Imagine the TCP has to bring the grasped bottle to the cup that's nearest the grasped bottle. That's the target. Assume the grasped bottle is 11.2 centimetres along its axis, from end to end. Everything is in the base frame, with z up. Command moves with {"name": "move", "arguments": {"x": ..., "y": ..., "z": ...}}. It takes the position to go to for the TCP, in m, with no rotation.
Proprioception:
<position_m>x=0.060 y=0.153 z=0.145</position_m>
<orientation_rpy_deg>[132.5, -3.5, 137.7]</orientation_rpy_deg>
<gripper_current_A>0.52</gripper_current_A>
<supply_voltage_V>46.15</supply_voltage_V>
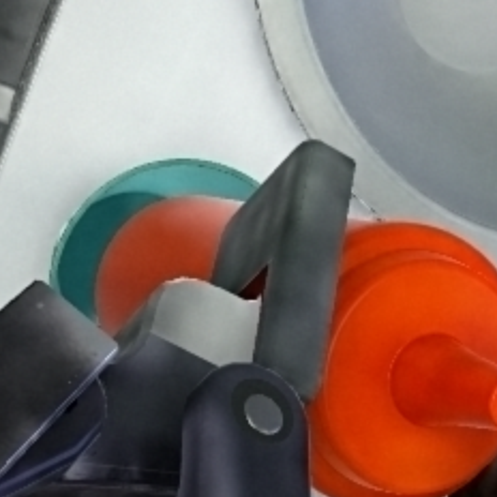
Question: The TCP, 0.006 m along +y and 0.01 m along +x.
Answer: {"name": "move", "arguments": {"x": 0.070, "y": 0.159, "z": 0.145}}

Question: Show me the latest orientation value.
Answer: [132.5, -3.5, 137.7]
